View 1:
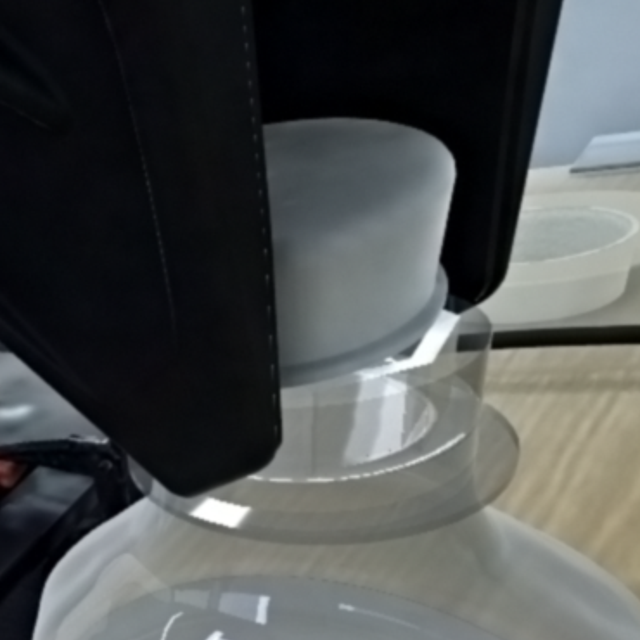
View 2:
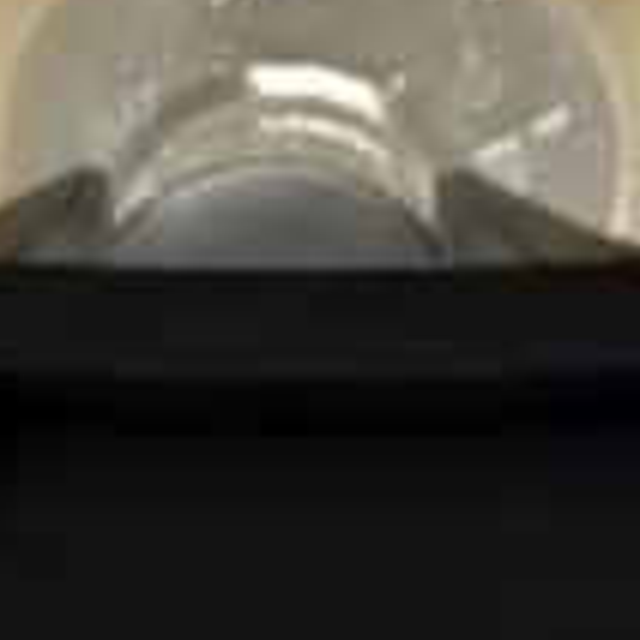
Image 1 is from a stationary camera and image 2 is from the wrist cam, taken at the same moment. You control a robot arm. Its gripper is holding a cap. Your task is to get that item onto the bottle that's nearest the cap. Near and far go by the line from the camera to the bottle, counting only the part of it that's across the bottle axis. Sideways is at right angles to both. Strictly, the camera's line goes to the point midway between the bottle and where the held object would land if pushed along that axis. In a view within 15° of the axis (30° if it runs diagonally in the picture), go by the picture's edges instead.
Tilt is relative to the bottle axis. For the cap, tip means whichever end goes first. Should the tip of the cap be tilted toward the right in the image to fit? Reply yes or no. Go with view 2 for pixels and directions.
yes
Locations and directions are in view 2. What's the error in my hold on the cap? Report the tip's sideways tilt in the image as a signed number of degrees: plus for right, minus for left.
-4°
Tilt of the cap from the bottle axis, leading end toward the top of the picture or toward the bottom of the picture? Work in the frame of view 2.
Down
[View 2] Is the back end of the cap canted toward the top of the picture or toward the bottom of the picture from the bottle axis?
Up
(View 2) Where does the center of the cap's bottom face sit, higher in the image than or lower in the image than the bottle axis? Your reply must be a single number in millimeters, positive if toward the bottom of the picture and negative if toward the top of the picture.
5.2
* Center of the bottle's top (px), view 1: (297, 336)
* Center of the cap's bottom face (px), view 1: (241, 304)
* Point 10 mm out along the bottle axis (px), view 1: (298, 228)
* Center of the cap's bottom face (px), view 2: (271, 334)
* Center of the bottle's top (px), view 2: (273, 264)
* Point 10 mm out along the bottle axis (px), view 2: (263, 289)
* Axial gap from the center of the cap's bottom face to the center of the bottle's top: 2.6 mm
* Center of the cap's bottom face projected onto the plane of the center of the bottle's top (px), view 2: (273, 327)
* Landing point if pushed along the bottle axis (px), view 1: (242, 328)
